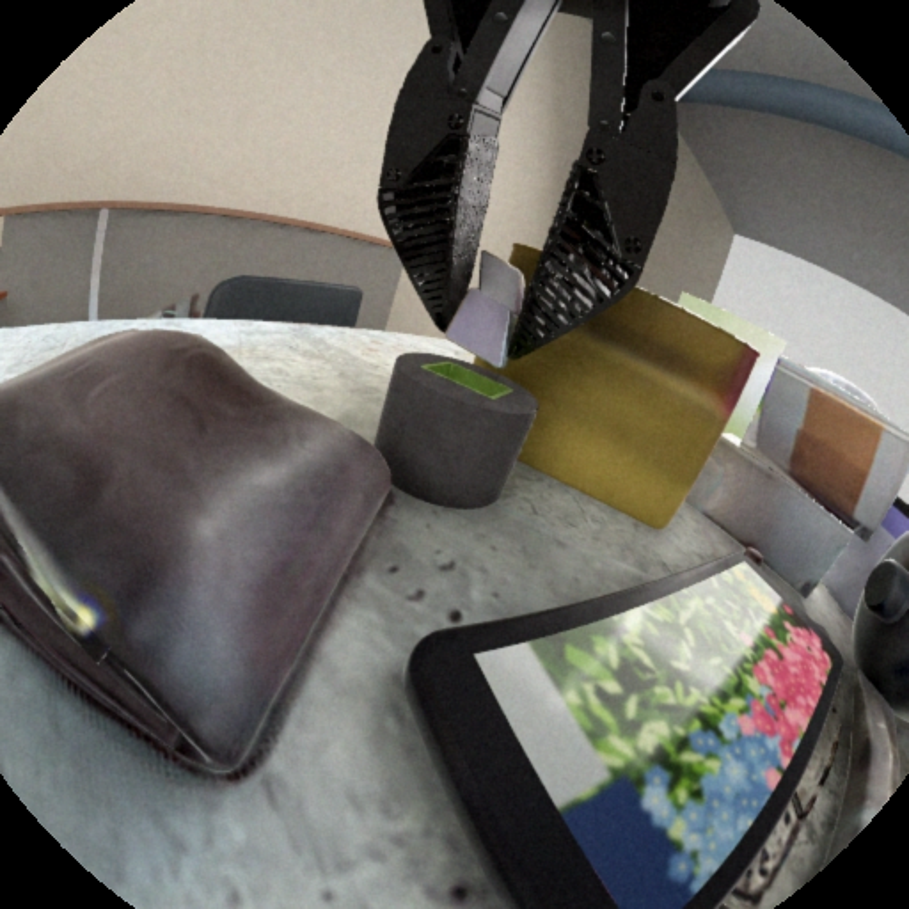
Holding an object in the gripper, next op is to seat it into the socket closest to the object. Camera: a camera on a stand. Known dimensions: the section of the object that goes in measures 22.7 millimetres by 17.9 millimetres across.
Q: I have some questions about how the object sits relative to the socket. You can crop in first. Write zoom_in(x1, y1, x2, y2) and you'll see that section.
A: zoom_in(320, 240, 550, 470)
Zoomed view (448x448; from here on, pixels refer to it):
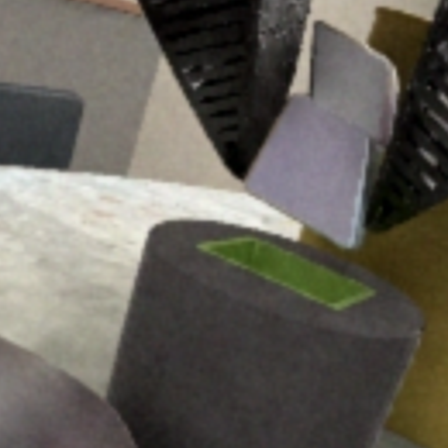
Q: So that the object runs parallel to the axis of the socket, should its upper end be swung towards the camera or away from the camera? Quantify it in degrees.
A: towards, 7 deg
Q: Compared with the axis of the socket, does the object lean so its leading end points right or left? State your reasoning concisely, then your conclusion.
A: Leading end at [303, 222]
30 mm back along its center line: [384, 81]
If it were straight, that would be at [357, 67]
The difference has a component of 30.6 px right
At about 5.66 px/mm, that's 30.6 / 5.66 = 5.4 mm
Its upper end leans asin(5.4 / 30) = 10° that way, so its leading end points left
=> left
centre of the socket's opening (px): [290, 269]
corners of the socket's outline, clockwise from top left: [205, 247], [256, 239], [369, 289], [331, 304]
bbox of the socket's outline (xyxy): [205, 239, 369, 304]
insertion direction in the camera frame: [-0.30, 0.85, 0.43]
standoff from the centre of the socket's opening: 8.2 mm
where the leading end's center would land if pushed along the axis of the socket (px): [289, 263]
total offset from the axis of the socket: 4.0 mm
